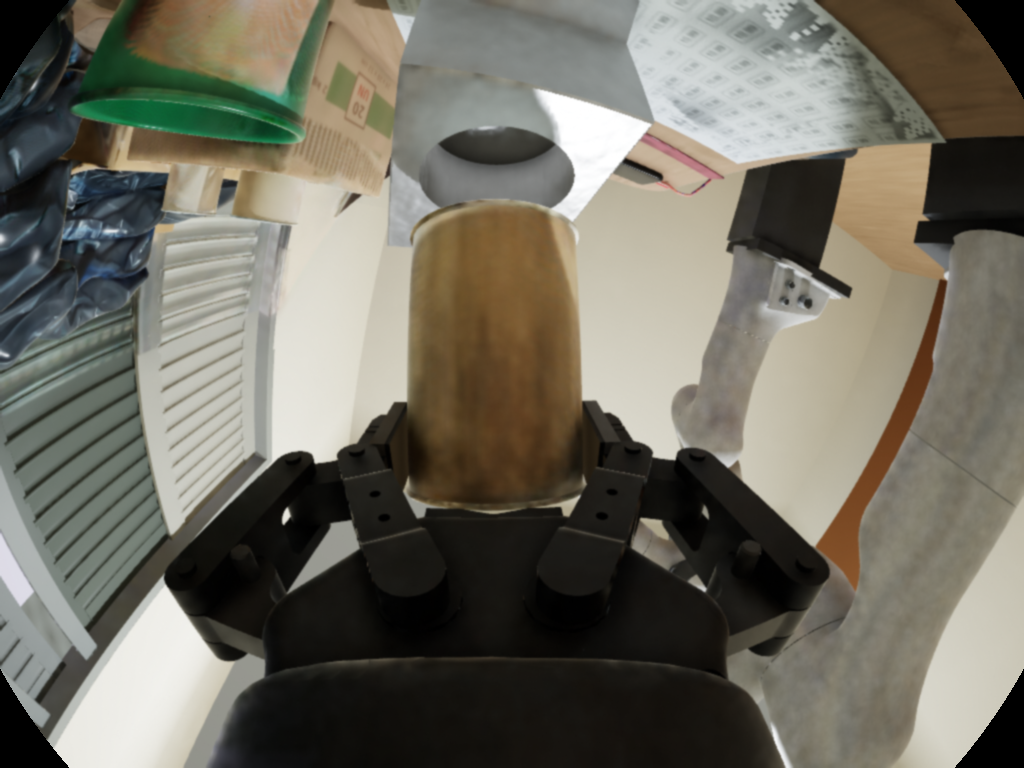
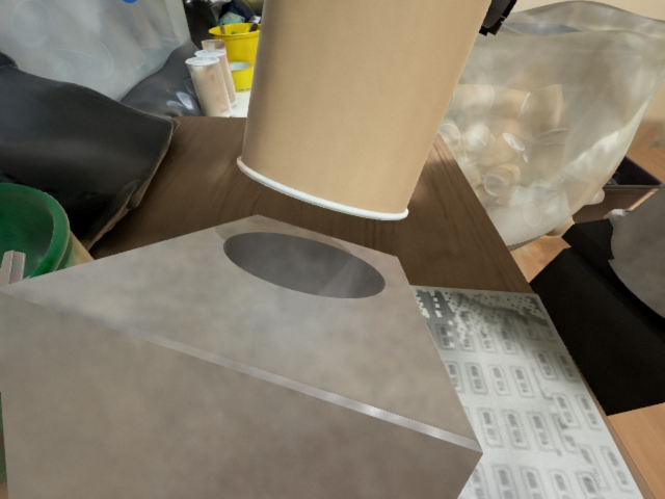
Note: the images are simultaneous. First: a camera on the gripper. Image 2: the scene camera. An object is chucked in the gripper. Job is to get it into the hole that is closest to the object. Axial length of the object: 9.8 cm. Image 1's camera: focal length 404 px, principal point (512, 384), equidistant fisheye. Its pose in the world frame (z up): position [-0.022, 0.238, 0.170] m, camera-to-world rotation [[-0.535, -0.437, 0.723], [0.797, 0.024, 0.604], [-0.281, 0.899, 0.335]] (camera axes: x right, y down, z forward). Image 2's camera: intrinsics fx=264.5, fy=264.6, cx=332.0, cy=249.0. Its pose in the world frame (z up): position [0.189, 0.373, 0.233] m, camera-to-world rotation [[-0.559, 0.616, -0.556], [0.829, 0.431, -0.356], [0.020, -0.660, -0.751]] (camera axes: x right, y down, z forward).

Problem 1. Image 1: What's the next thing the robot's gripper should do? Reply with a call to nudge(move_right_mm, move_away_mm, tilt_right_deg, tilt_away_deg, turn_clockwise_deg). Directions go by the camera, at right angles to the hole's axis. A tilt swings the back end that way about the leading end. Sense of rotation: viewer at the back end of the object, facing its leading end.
nudge(0.8, 0.0, -1, -8, 0)
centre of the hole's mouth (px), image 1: (496, 180)
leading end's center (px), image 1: (494, 238)
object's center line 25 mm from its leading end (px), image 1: (495, 297)
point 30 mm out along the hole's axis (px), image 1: (496, 237)
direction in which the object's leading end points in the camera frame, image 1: [-0.02, -1.00, 0.06]
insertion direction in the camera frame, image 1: [-0.01, -0.98, 0.19]
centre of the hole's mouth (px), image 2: (308, 258)
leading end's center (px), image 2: (325, 187)
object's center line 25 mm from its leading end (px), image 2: (345, 119)
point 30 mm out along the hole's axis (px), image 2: (327, 188)
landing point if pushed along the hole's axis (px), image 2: (306, 258)
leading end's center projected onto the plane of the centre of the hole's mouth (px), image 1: (494, 180)
